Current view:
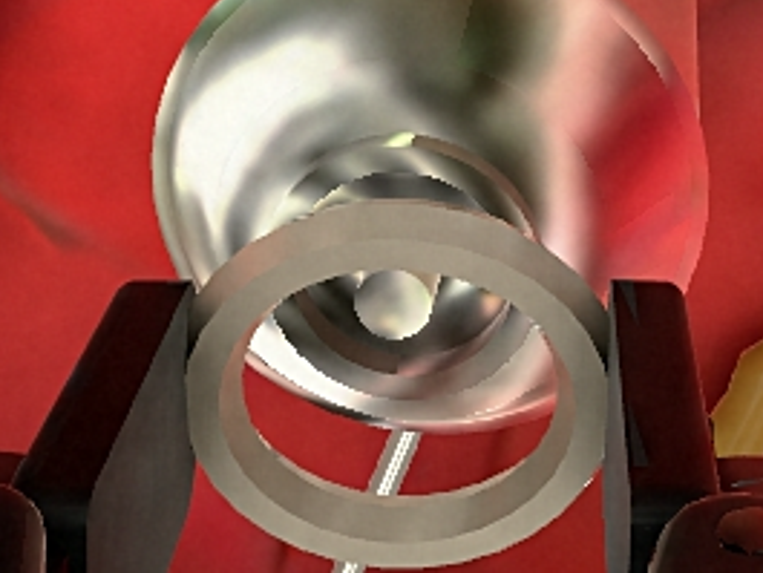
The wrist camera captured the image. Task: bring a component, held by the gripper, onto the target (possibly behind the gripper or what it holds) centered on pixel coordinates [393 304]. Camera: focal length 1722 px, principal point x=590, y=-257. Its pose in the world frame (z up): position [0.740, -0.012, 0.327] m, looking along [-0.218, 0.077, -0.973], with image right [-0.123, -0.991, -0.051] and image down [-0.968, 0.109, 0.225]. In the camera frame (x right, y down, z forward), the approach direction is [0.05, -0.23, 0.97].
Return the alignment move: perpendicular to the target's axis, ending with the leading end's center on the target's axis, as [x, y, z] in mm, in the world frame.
[-4.0, 4.5, 0.0]

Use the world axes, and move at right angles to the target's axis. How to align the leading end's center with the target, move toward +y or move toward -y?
+y

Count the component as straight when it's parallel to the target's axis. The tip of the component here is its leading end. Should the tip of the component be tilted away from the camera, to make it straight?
Yes

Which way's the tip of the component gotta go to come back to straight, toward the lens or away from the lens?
Away

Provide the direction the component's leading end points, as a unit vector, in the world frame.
[0.18, 0.04, -0.98]

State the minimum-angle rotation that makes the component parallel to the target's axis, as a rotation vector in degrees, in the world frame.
[-3, 10, 0]

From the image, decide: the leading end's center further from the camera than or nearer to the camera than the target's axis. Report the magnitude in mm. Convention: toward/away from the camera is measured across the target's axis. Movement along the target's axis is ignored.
nearer, 5.5 mm

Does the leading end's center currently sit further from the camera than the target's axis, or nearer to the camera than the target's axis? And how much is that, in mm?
nearer, 5.5 mm

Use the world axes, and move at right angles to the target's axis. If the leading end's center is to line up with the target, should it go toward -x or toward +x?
-x

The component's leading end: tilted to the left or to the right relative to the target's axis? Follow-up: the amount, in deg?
left, 6°

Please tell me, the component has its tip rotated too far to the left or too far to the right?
Too far to the left.
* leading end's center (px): x=402, y=366
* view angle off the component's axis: 43°
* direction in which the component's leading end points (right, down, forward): [-0.02, -0.39, 0.92]
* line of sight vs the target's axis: 32°
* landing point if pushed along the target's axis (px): x=430, y=265
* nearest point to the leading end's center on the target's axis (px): x=361, y=409
